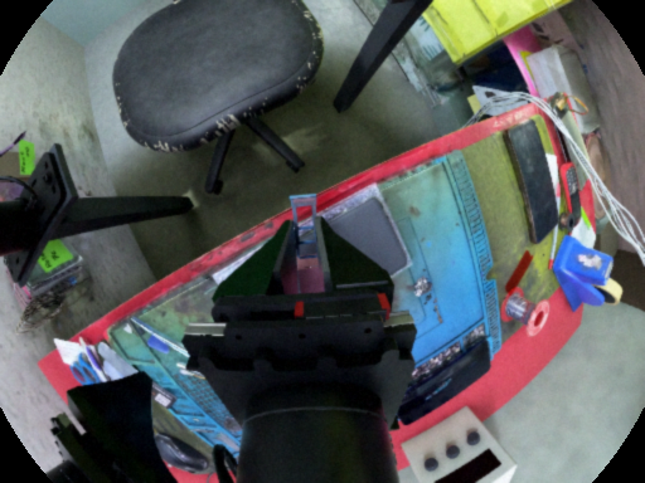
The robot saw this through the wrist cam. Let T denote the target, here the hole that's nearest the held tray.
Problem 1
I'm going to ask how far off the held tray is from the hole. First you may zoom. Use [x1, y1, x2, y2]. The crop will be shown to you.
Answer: [230, 190, 360, 320]
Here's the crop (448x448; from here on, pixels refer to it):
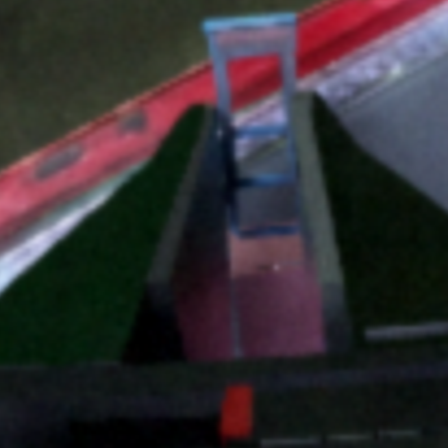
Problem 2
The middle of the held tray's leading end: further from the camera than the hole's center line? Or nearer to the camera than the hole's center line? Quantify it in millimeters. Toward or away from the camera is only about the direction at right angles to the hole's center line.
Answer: Can't tell exactly from this view: probably between 12.0 mm nearer and 1.0 mm further. A closer look or another angle would help.
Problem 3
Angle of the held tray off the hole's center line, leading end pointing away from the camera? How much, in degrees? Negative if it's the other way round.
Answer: 9.0
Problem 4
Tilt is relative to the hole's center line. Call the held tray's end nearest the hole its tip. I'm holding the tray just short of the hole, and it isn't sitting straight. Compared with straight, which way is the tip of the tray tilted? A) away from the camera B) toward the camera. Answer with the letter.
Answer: A
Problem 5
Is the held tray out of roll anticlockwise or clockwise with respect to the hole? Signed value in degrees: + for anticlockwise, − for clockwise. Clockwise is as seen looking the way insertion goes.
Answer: -6.0
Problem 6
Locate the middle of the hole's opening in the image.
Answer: x=302, y=262
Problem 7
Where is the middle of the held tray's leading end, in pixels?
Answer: x=269, y=236
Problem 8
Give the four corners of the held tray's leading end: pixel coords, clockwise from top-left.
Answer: x=233, y=237, x=306, y=232, x=306, y=234, x=233, y=239
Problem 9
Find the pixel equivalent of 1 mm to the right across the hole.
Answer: 5.1
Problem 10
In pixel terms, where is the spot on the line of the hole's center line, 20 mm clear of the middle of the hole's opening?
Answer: x=294, y=163
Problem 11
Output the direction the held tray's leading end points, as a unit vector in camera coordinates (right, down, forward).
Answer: [0.07, 0.94, 0.33]
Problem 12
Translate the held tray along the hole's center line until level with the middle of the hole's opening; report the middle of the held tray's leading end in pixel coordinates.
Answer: x=272, y=270
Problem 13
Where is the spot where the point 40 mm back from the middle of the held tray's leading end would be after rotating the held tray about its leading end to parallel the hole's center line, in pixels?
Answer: x=251, y=26
